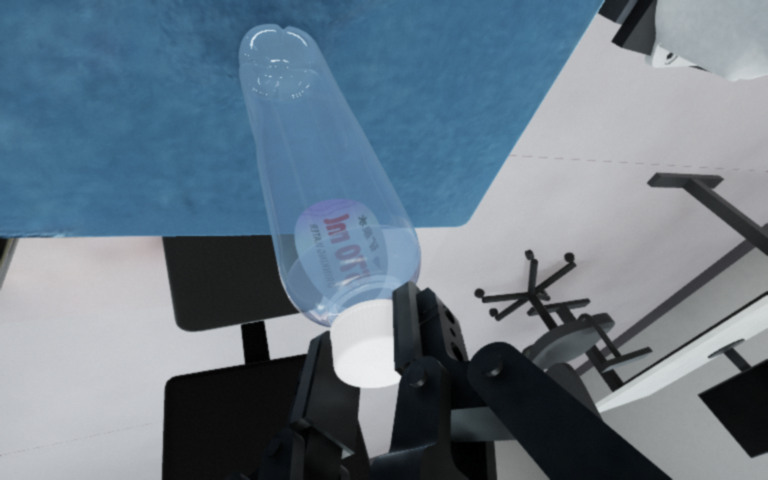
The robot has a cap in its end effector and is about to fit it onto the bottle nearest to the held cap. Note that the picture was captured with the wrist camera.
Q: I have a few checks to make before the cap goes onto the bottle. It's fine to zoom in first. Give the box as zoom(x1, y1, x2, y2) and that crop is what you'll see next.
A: zoom(280, 240, 460, 420)
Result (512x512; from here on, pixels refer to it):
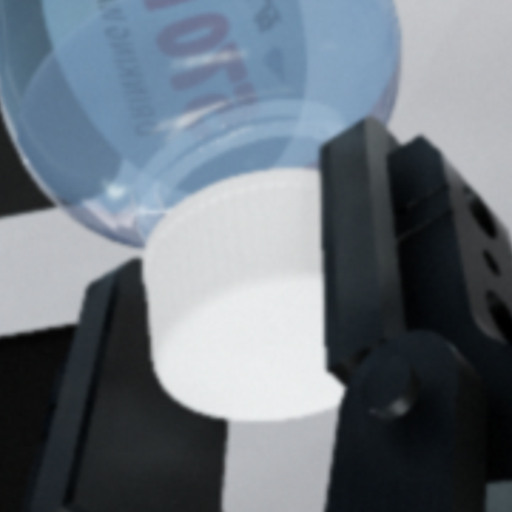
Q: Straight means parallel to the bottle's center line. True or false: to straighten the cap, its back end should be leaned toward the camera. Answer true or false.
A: false
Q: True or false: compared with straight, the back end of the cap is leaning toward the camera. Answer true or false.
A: true
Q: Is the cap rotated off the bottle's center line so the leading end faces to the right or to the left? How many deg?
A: Right, 8 degrees
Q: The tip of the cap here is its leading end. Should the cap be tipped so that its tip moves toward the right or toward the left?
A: Its tip should move toward the left.
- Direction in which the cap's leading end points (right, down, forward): [-0.16, -0.65, 0.75]
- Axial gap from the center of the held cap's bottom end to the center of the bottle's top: 9.3 mm
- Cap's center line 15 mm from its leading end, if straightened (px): [308, 360]
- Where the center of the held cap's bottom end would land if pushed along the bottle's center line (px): [247, 190]
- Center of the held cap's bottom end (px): [269, 251]
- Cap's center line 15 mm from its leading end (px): [287, 356]
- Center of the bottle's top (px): [253, 195]
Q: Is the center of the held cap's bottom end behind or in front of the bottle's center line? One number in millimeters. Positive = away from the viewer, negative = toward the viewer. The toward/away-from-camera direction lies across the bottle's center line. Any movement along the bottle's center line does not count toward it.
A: -1.9
